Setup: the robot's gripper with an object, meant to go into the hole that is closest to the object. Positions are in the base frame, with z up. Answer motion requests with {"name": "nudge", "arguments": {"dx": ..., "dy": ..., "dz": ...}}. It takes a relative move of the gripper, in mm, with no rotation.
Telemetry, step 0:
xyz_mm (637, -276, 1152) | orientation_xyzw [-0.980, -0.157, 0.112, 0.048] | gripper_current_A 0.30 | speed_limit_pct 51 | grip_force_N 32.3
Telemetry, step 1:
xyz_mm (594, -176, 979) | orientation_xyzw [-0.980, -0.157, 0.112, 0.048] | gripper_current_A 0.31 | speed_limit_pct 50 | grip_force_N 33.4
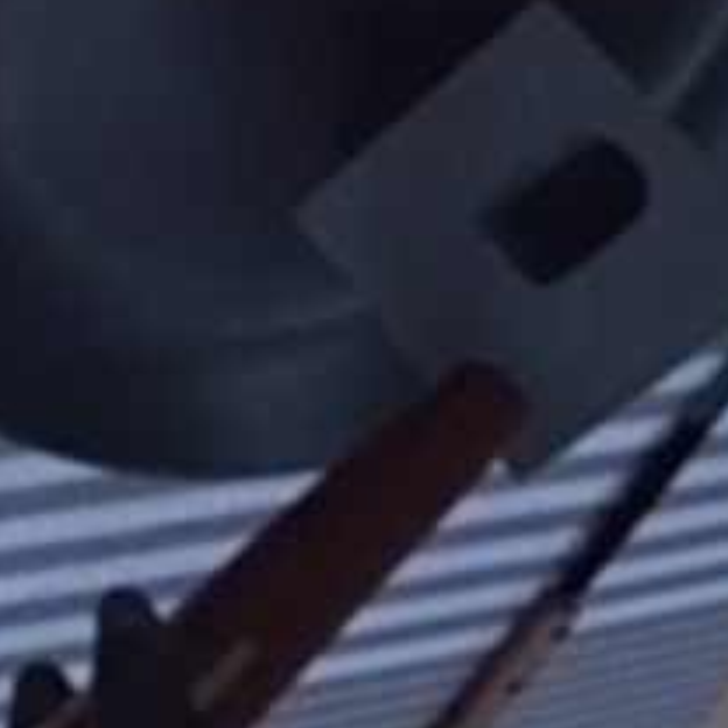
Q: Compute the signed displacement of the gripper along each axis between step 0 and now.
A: (-43, 100, -173)
